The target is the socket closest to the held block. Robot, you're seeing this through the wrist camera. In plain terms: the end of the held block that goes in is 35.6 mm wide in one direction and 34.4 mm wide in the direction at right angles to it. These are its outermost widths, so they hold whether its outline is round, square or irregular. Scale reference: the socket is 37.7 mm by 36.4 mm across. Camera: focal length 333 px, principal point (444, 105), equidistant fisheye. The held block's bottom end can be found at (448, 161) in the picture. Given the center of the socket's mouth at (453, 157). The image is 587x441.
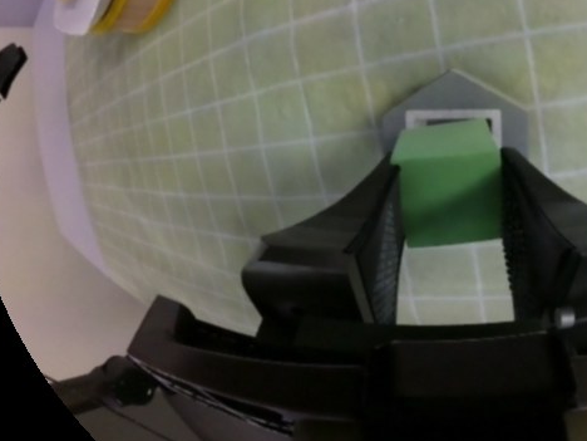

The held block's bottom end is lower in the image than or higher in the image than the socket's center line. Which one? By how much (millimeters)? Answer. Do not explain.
2.1 mm higher
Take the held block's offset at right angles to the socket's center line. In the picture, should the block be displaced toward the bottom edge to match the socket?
Yes
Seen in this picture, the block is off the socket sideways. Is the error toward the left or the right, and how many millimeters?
Toward the right, 1.1 mm
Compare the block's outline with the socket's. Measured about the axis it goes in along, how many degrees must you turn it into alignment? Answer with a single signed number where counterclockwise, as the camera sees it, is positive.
-5 degrees
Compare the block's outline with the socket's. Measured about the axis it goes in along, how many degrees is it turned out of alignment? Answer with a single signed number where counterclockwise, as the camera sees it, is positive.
+5 degrees
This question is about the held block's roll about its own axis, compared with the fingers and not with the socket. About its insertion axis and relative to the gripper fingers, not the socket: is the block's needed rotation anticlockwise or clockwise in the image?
clockwise
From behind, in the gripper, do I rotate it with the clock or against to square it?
with
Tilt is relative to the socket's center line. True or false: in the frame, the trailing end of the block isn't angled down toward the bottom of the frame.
False
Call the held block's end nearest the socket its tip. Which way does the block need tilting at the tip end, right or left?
Right
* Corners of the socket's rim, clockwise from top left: (412, 118), (492, 118), (493, 194), (416, 191)
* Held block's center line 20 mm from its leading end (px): (449, 183)
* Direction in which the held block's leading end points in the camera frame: [-0.02, -0.23, 0.97]
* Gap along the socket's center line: 16.3 mm
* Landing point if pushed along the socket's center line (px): (455, 152)
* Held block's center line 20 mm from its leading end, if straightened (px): (436, 176)
